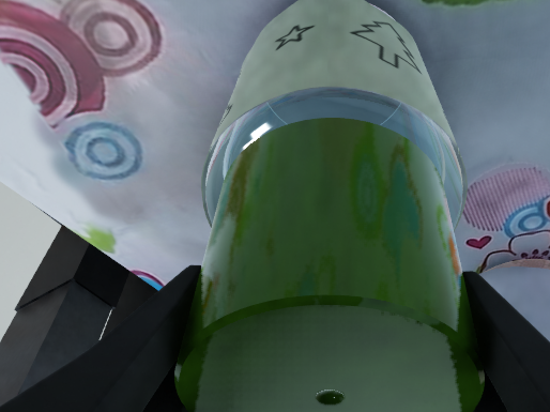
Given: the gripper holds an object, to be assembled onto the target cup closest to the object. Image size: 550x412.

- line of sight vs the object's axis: 43°
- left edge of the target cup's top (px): (207,211)
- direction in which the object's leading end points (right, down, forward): [0.00, -0.62, 0.79]
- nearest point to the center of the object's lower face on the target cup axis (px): (334,233)
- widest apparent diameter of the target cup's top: 253 px
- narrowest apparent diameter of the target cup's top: 188 px
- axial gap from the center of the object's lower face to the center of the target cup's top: 8 mm
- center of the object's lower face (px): (333,211)
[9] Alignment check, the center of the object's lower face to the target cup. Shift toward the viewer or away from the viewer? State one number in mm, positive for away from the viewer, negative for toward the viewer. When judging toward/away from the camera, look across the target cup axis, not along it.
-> 7
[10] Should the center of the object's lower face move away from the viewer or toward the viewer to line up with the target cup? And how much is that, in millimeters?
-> 7 mm away
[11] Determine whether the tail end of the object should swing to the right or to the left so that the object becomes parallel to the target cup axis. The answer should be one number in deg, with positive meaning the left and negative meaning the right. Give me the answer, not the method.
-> -1
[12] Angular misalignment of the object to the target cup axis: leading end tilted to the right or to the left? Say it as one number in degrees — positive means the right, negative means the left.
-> 1
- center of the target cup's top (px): (334,211)
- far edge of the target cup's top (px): (334,293)
